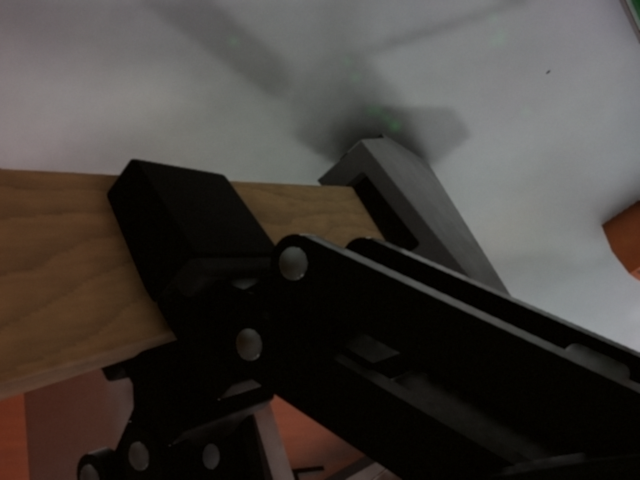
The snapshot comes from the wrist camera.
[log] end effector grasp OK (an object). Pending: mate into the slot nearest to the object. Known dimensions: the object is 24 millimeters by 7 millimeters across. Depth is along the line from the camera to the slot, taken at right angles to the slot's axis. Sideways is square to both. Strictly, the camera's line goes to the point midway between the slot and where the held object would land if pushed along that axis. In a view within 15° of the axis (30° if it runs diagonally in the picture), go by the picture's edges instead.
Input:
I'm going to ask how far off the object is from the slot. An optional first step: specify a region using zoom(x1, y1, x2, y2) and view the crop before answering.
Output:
zoom(220, 60, 470, 310)
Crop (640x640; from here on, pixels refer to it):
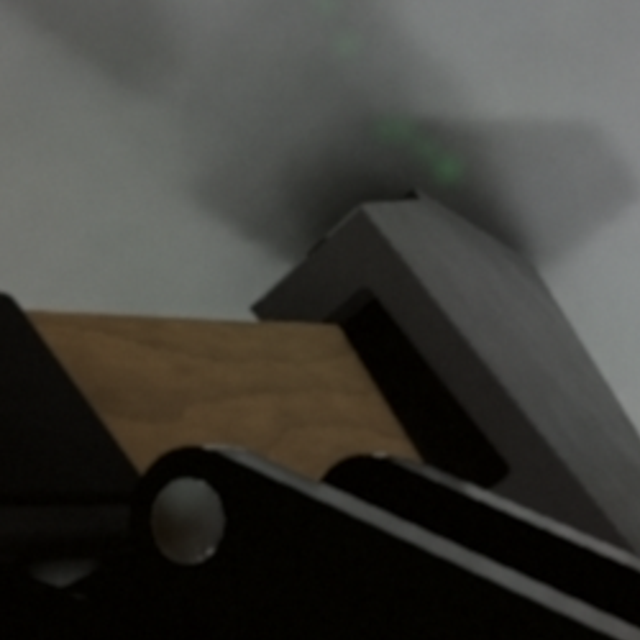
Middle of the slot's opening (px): (408, 401)
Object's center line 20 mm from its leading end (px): (285, 449)
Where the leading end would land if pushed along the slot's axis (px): (409, 420)
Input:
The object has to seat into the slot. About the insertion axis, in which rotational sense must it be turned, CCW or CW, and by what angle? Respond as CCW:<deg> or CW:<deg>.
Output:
CCW:4
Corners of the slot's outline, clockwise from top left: (307, 334), (365, 282), (514, 471), (451, 519)
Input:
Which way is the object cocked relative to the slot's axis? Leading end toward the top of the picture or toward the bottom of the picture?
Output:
Down
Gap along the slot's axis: 0.012 m
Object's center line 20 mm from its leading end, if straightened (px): (295, 476)
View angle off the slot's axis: 20°
